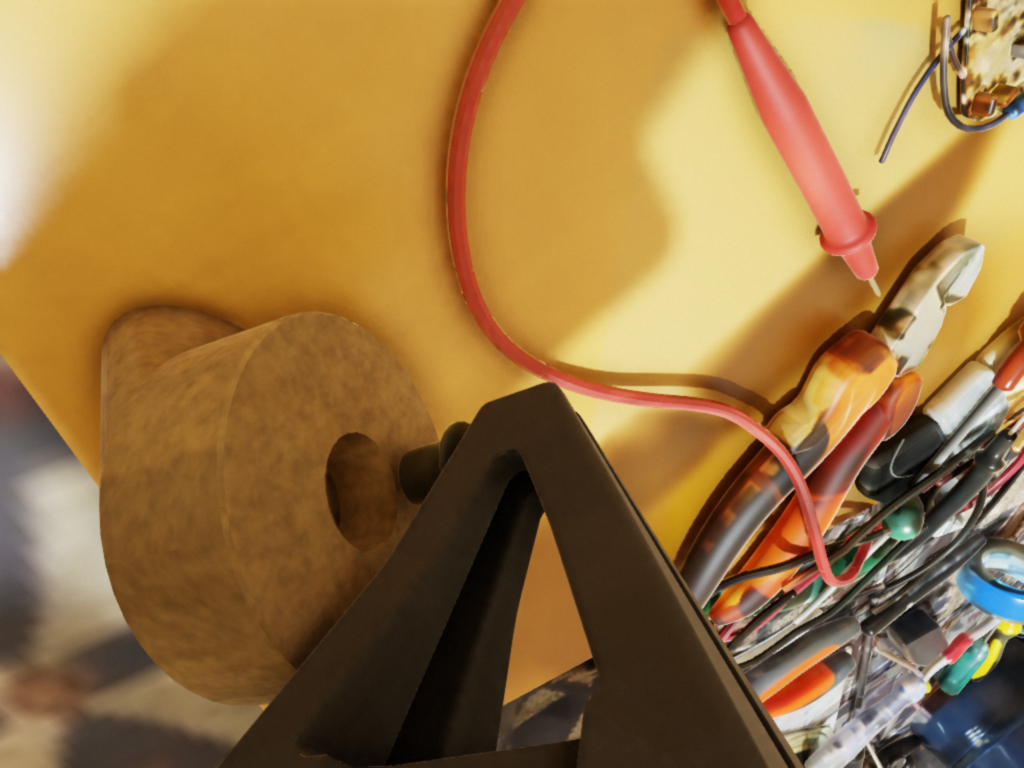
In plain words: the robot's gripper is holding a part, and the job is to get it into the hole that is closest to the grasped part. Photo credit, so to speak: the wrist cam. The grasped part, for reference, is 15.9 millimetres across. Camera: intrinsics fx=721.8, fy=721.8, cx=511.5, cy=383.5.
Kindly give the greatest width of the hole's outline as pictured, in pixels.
122 px

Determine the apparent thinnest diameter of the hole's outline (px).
70 px

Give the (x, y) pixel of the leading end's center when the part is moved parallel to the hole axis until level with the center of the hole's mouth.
(399, 481)

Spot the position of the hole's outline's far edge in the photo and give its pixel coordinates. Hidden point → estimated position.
(395, 483)

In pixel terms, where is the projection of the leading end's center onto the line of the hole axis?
(381, 487)

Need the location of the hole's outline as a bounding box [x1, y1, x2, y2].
[325, 432, 397, 552]

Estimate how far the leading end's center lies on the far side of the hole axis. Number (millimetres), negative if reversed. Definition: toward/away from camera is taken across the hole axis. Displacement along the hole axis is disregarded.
11

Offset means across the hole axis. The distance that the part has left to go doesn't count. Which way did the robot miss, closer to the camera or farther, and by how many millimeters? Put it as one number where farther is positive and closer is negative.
+11 mm

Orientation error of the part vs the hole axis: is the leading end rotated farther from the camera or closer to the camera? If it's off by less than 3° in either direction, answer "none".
farther

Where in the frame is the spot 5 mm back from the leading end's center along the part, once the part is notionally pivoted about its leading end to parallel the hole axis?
(439, 472)

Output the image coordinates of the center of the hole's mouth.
(363, 491)

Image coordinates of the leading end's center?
(415, 478)

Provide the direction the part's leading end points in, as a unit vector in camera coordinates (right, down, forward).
[-0.87, 0.24, 0.44]
